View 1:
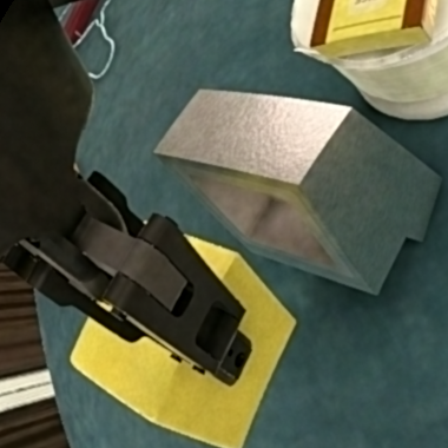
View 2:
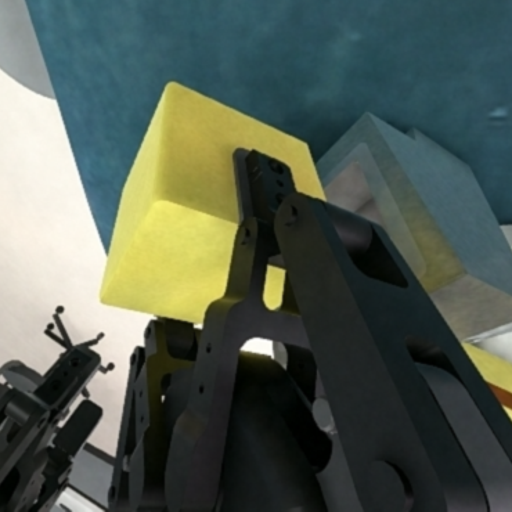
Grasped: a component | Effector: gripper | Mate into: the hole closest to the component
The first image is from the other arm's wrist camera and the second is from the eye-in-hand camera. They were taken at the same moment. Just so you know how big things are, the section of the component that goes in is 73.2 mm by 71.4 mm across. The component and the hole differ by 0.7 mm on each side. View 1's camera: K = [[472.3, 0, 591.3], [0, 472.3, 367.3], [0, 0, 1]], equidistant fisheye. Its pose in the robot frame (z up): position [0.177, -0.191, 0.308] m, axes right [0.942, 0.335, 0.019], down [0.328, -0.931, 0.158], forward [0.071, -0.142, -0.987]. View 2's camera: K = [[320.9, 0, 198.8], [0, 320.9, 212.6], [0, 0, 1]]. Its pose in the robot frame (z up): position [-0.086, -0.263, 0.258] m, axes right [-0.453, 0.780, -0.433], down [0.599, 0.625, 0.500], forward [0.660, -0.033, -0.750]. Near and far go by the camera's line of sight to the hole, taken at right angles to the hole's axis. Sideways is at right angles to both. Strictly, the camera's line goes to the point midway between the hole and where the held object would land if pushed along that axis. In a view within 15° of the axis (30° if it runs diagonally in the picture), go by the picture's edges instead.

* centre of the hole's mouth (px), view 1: [264, 222]
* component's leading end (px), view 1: [221, 271]
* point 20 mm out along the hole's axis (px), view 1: [245, 257]
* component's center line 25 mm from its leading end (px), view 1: [196, 317]
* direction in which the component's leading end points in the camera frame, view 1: [0.29, -0.89, 0.35]
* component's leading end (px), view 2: [274, 238]
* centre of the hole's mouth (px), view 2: [321, 245]
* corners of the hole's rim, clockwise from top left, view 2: [274, 234], [356, 158], [405, 264], [286, 334]
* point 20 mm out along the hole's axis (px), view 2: [292, 232]
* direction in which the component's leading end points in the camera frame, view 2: [0.89, 0.31, 0.34]
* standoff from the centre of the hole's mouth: 32.9 mm
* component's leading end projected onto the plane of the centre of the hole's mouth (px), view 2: [326, 260]
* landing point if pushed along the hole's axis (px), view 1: [253, 211]

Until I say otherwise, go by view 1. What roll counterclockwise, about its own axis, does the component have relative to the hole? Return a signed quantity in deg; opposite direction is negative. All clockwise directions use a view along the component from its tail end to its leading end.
-1

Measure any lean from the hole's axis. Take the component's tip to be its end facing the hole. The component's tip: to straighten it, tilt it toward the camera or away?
Toward, by 4°.

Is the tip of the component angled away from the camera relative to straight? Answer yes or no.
yes

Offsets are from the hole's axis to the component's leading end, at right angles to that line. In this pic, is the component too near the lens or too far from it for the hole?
Too near

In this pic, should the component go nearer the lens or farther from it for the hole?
Farther

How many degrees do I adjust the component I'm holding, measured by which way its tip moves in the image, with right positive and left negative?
-4°

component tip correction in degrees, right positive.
-4
